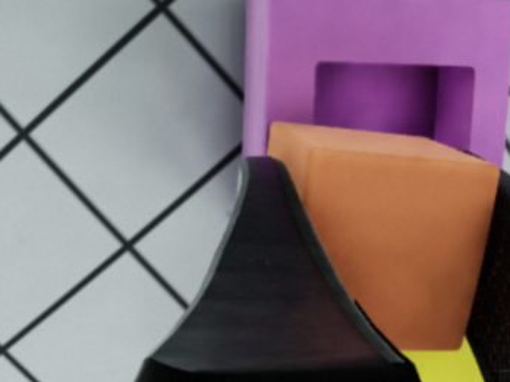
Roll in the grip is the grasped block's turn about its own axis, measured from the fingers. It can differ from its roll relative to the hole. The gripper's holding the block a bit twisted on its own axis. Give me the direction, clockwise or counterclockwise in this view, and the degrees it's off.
Clockwise, 6.1°
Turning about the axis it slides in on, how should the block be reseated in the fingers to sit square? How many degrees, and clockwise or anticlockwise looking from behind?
6.1 degrees anticlockwise
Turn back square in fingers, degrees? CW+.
-6.1°
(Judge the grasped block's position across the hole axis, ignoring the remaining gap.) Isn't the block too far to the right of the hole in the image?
No
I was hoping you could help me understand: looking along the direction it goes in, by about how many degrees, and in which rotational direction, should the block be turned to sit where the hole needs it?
5.2° counterclockwise
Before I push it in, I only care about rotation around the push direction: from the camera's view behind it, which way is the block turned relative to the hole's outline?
Clockwise
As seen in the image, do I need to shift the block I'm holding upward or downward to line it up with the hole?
upward
